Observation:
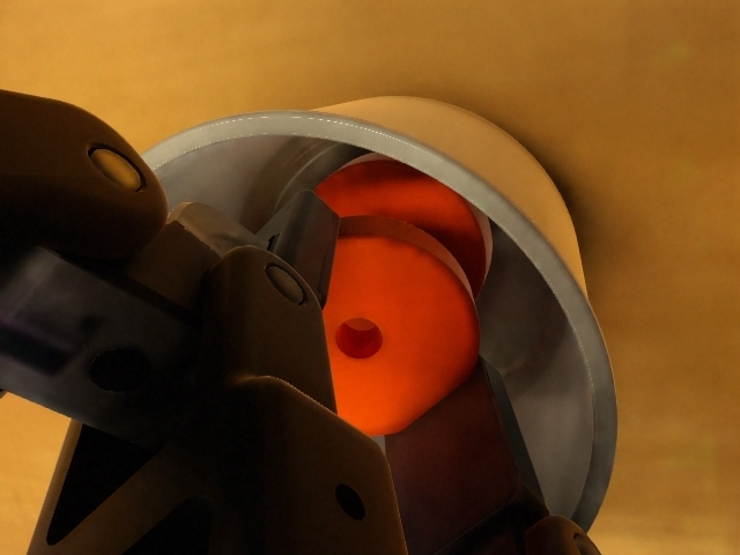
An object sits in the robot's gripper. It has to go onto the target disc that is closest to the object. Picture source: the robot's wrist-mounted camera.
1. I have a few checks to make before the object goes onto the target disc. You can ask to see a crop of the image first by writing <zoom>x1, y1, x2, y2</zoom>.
<zoom>190, 80, 630, 520</zoom>
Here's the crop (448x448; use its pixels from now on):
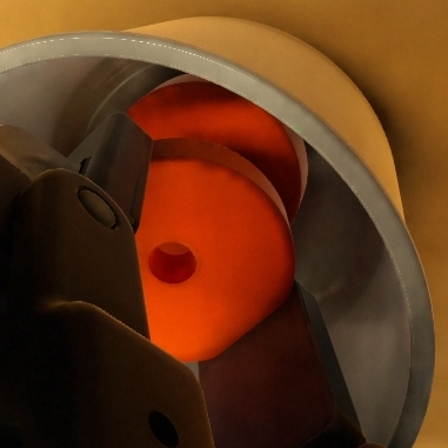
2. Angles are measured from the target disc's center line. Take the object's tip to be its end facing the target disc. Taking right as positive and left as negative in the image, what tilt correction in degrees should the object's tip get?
15.7°
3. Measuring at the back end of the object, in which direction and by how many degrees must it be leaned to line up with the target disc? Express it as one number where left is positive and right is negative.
+15.7°
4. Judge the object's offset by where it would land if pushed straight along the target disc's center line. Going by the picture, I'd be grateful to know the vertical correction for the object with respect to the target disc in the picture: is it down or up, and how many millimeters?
Up, 5.6 mm
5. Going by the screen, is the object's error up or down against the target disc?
The error is down on the screen.
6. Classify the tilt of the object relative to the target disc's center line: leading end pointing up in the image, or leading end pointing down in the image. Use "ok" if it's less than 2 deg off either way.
ok
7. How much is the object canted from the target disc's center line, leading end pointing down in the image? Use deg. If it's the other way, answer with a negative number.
-1.1
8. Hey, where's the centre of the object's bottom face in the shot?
[180, 239]
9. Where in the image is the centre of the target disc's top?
[199, 181]
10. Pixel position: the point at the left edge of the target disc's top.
[105, 171]
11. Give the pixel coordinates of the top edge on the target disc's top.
[200, 81]
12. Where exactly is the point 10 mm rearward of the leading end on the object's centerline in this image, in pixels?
[178, 268]
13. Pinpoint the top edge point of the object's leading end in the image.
[180, 134]
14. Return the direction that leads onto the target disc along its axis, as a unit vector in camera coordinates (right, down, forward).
[0.29, -0.37, 0.88]
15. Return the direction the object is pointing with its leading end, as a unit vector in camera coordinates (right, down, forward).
[0.02, -0.40, 0.91]
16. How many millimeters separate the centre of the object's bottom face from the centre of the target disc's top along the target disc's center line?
13.1 mm
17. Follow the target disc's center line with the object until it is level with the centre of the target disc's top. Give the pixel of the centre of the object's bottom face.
[200, 209]
